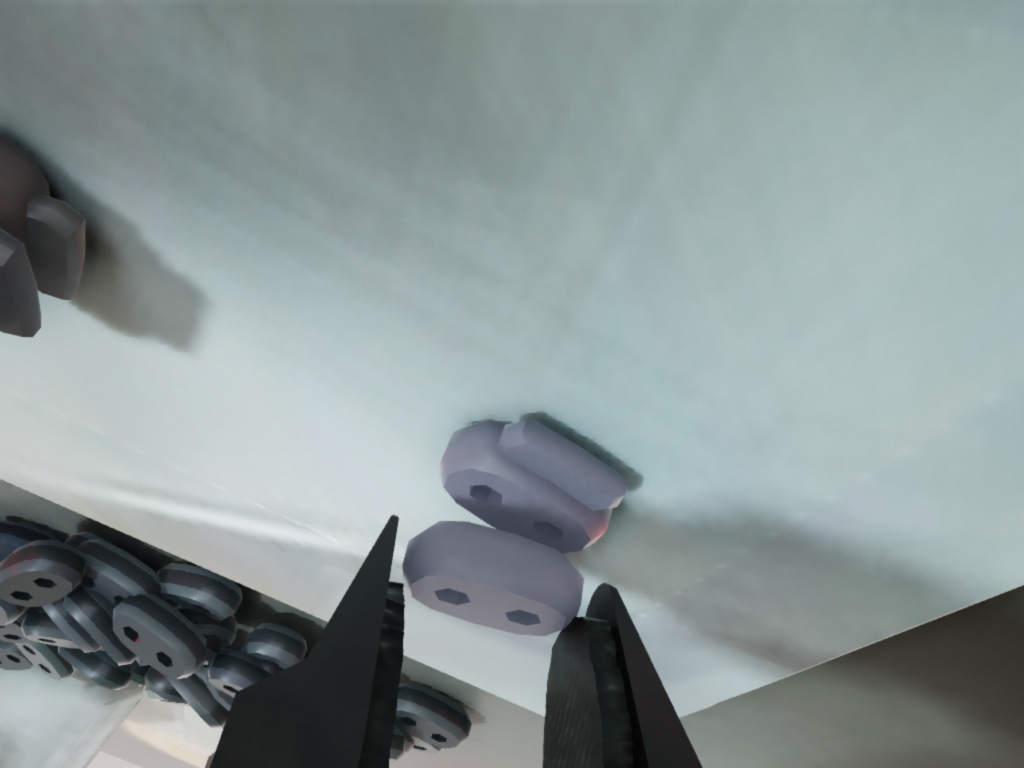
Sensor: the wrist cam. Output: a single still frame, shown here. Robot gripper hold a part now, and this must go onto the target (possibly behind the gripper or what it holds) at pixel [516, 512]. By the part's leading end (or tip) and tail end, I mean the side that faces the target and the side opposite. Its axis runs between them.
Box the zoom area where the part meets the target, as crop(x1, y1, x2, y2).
crop(360, 370, 700, 710)
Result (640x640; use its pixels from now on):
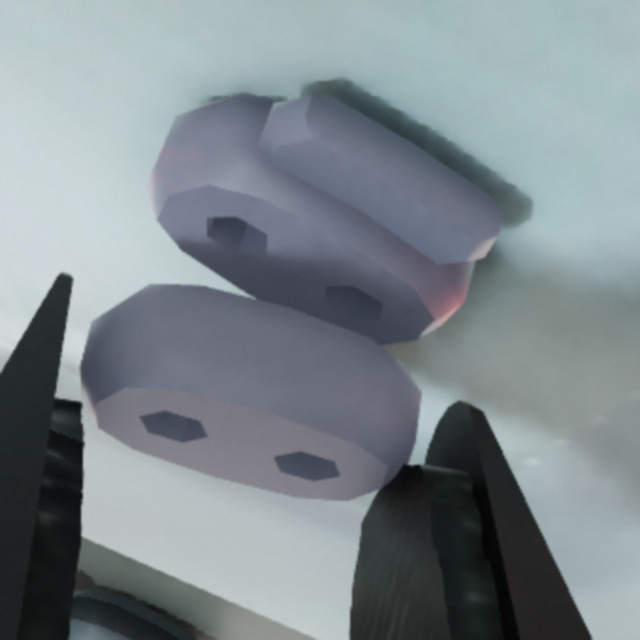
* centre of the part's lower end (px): [260, 344]
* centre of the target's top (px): [295, 269]
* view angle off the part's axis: 64 degrees
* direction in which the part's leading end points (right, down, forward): [0.16, -0.79, 0.60]
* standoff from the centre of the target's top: 2.6 mm
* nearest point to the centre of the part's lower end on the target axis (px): [283, 304]
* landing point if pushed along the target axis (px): [272, 310]

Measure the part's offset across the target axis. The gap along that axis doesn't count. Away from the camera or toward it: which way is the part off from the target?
away

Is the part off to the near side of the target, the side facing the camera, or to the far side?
far

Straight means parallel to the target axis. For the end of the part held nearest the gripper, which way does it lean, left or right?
right

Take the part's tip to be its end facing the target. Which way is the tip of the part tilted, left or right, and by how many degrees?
Left, 8 degrees

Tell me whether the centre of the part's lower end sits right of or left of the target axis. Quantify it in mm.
left, 0.5 mm

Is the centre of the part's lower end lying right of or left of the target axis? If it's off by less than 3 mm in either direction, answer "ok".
ok
